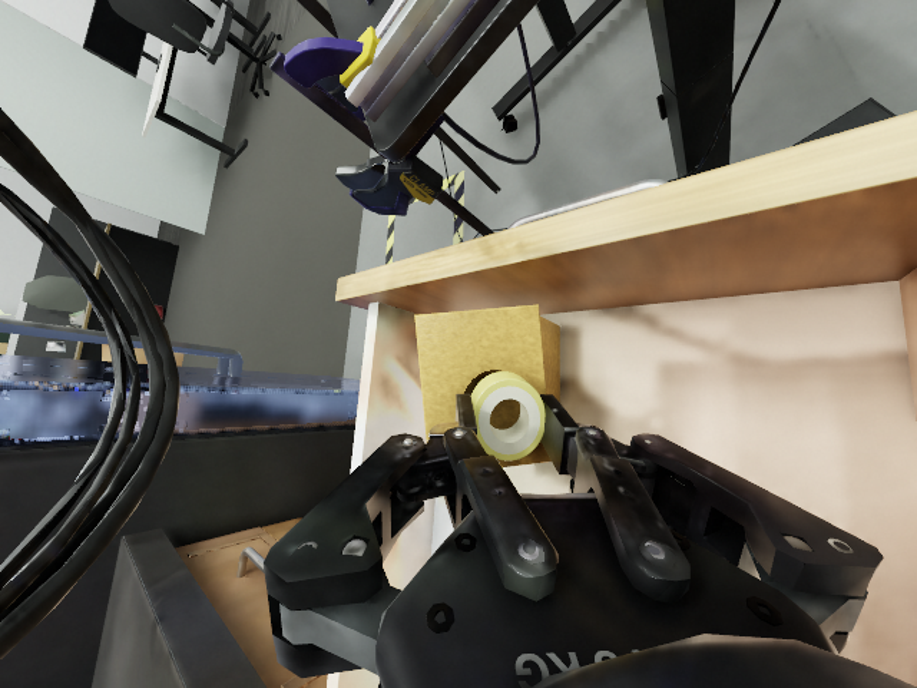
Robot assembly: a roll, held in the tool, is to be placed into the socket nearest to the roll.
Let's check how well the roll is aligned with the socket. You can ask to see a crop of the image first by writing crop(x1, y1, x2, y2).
crop(400, 340, 570, 510)
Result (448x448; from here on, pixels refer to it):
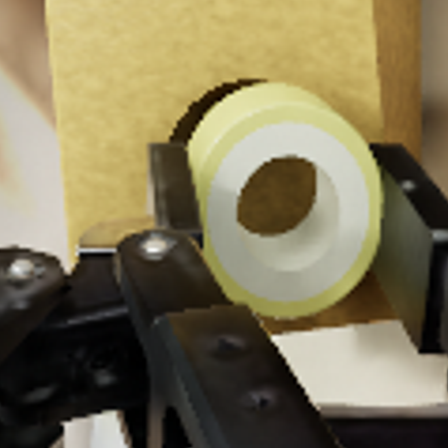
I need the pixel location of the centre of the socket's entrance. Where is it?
(253, 186)
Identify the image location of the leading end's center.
(270, 184)
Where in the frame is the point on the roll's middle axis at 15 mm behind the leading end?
(286, 213)
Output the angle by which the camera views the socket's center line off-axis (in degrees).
16°
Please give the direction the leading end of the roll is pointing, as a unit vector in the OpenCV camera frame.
[-0.06, -0.15, 0.99]
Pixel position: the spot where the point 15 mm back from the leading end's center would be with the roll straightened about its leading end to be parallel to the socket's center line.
(287, 201)
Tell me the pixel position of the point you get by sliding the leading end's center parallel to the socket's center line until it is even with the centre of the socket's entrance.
(265, 178)
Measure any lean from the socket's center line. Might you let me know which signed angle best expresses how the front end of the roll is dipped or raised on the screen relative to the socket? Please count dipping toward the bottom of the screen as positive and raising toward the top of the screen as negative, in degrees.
-8°
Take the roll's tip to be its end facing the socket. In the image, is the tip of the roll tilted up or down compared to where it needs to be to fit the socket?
up
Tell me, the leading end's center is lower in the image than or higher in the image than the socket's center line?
higher
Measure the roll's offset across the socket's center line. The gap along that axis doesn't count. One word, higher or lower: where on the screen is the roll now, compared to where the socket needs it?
higher
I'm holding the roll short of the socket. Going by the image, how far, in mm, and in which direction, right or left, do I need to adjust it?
2.4 mm, left
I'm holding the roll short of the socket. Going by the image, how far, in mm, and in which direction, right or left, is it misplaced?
2.4 mm, right
